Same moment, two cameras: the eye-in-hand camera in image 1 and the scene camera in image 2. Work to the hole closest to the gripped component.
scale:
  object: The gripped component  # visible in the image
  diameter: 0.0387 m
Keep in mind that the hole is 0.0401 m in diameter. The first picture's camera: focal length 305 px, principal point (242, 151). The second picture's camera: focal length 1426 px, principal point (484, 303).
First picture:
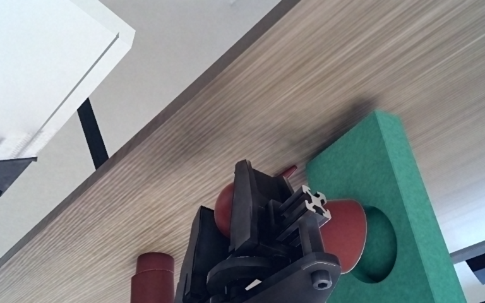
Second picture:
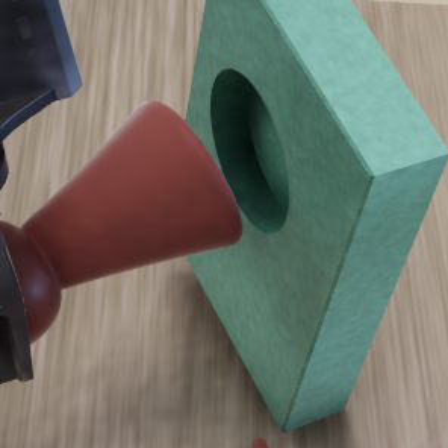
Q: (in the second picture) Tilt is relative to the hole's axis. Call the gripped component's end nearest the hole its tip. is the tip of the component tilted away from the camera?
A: no

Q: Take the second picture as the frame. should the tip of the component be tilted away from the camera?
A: yes

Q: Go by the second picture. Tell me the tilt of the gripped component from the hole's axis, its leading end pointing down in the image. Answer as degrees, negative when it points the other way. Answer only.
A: -15

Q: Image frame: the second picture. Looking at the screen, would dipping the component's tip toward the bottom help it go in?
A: Yes

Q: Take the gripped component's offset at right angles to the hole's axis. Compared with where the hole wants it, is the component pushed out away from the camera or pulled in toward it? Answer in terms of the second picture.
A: Pushed out

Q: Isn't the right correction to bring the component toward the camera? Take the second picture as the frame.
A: Yes

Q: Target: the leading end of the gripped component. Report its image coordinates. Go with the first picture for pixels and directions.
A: (347, 236)

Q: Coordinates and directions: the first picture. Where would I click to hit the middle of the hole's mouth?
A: (365, 242)

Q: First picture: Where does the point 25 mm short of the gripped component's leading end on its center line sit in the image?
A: (302, 223)

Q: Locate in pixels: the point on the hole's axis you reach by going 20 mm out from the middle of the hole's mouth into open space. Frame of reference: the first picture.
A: (335, 240)

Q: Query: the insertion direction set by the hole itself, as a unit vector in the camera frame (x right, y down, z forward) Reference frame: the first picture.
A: [0.92, 0.18, 0.36]

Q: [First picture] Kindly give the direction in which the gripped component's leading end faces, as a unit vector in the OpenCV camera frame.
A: [0.95, 0.28, 0.09]

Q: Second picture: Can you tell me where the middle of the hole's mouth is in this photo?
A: (248, 152)

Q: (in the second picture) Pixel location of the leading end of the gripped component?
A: (198, 168)

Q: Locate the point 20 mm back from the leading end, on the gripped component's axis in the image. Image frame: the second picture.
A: (125, 213)

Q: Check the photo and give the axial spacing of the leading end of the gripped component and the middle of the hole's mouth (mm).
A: 12.2

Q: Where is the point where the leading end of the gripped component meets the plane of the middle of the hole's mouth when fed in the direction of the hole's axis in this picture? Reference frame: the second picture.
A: (245, 155)

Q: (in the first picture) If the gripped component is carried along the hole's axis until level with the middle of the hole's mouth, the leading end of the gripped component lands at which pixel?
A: (365, 238)
